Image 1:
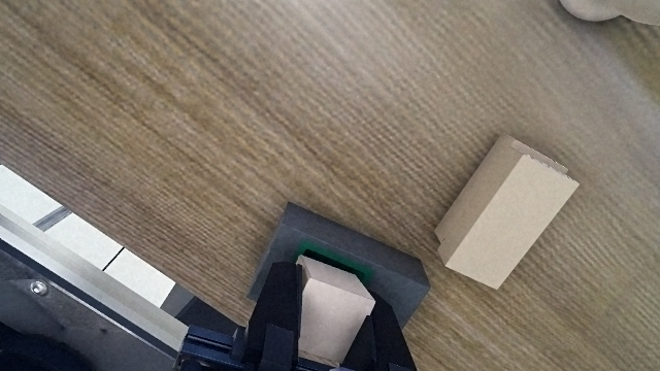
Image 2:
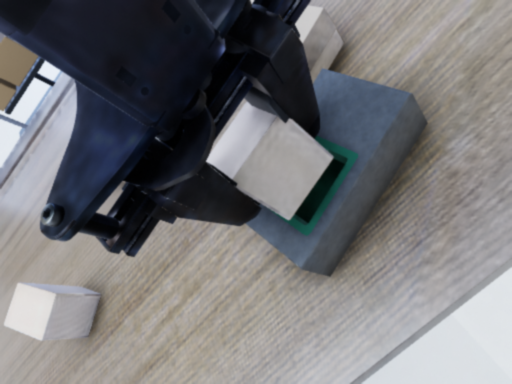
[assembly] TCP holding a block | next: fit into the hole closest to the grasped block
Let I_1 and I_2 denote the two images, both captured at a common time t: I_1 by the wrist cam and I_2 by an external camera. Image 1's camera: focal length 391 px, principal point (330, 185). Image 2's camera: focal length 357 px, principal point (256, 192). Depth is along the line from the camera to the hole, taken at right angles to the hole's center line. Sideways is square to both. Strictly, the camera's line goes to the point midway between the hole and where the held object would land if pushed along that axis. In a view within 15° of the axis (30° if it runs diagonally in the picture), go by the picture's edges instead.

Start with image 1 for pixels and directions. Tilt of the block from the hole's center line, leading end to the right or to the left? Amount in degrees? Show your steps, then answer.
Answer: Leading end at (316, 293)
20 mm back along its center line: (324, 311)
If it were straight, that would be at (314, 322)
The difference has a component of 9.7 px to the right
At about 2.39 px/mm, that's 9.7 / 2.39 = 4.1 mm
Its tail end leans asin(4.1 / 20) = 12° that way, so its leading end points to the left
So: 12 degrees left
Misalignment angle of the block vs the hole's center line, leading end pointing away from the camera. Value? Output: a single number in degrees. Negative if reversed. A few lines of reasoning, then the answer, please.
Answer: Leading end at (316, 293)
20 mm back along its center line: (324, 311)
If it were straight, that would be at (314, 322)
The difference has a component of 9.3 px nearer to the camera
At about 1.94 px/mm, that's 9.3 / 1.94 = 4.8 mm
Its tail end leans asin(4.8 / 20) = 14° that way, so its leading end points further from the camera
So: 14
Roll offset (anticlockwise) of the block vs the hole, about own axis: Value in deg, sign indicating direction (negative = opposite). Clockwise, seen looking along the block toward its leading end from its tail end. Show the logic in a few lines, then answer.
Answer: Across its leading end, its midline runs from (304, 321) to (328, 264)
Matched to the hole, that would run from (303, 321) to (329, 264)
So it's rolled about 0°
So: 0
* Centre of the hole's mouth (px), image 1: (322, 285)
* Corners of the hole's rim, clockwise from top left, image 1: (305, 247), (366, 273), (337, 320), (279, 297)
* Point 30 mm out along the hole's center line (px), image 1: (320, 328)
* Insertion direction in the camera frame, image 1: [0.01, -0.35, 0.94]
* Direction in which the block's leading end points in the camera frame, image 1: [-0.21, -0.12, 0.97]
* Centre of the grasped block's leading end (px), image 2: (292, 178)
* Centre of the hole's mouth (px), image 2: (300, 177)
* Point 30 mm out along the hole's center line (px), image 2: (259, 150)
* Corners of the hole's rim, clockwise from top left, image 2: (295, 133), (348, 158), (306, 226), (258, 193)
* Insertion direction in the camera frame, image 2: [0.59, 0.29, 0.75]
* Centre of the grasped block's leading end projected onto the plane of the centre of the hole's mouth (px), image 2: (299, 183)
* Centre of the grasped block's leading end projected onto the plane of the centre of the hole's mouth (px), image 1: (316, 285)
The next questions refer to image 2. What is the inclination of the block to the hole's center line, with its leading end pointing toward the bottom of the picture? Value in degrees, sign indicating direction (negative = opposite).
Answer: 5
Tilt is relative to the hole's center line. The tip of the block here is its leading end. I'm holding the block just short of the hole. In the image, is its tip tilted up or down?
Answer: Down
